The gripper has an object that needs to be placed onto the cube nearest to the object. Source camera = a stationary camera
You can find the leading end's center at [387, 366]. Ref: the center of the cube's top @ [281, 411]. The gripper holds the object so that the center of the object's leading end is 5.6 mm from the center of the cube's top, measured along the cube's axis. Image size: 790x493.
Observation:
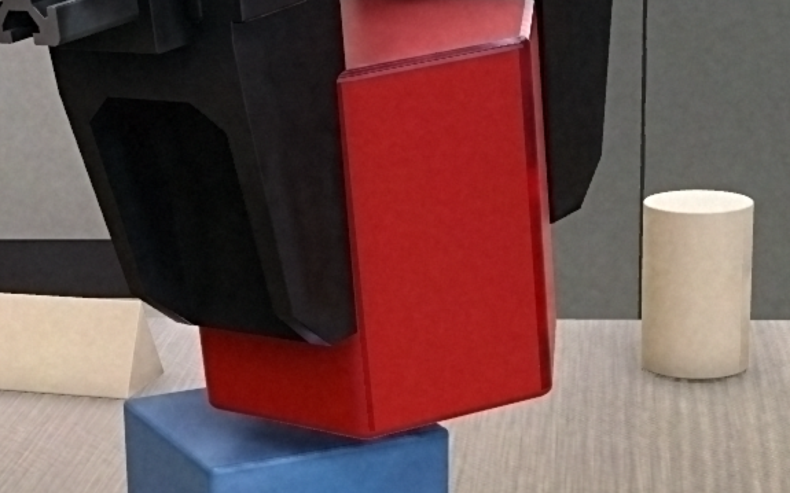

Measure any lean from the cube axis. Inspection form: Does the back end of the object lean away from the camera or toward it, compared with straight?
The back end leans 4° toward the camera.

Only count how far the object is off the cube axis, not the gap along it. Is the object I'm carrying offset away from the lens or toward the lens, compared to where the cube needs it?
It's offset toward the lens.

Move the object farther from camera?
Yes
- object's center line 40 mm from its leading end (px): [355, 31]
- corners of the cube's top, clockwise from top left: [118, 398], [344, 363], [454, 425], [209, 467]
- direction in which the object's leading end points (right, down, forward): [0.10, 0.93, 0.37]
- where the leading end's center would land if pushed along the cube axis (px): [388, 411]
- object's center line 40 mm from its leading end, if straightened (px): [380, 25]
